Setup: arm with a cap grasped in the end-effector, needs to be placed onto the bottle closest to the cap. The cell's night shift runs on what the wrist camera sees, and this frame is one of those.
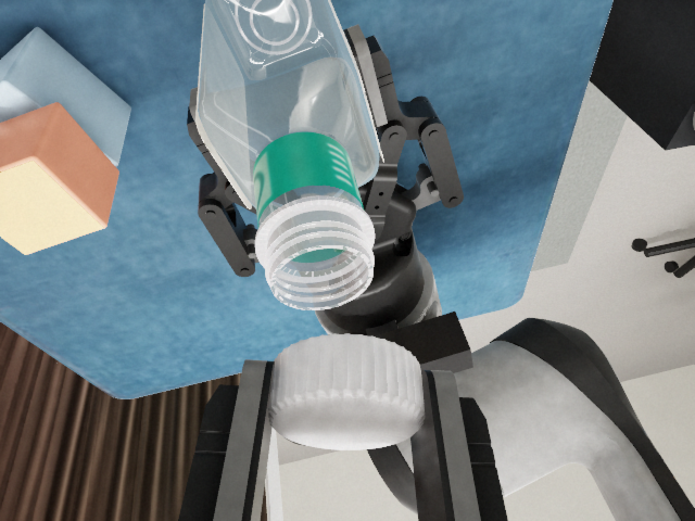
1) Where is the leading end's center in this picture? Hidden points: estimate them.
(346, 370)
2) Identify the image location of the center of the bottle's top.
(322, 280)
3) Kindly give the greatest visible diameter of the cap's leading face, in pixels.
148
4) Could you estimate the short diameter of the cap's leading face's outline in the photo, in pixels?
68
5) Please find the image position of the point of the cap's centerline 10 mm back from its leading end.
(345, 410)
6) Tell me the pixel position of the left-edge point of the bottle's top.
(271, 291)
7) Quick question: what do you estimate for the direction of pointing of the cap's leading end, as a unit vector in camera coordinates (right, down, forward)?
[0.01, -0.76, 0.65]
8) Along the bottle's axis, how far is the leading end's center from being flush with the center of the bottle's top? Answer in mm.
29.0 mm
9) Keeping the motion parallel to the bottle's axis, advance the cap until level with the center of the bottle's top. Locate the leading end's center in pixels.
(328, 280)
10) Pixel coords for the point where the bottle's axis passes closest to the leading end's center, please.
(340, 371)
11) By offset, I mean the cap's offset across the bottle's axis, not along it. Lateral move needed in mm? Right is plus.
-1.5 mm
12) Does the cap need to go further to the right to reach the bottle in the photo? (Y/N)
N
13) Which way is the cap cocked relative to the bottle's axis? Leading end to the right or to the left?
Right
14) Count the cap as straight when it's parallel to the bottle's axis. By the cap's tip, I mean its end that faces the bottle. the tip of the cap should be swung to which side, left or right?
left
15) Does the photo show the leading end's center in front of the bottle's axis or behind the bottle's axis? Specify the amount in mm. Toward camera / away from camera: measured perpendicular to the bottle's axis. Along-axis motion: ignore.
0.4 mm behind
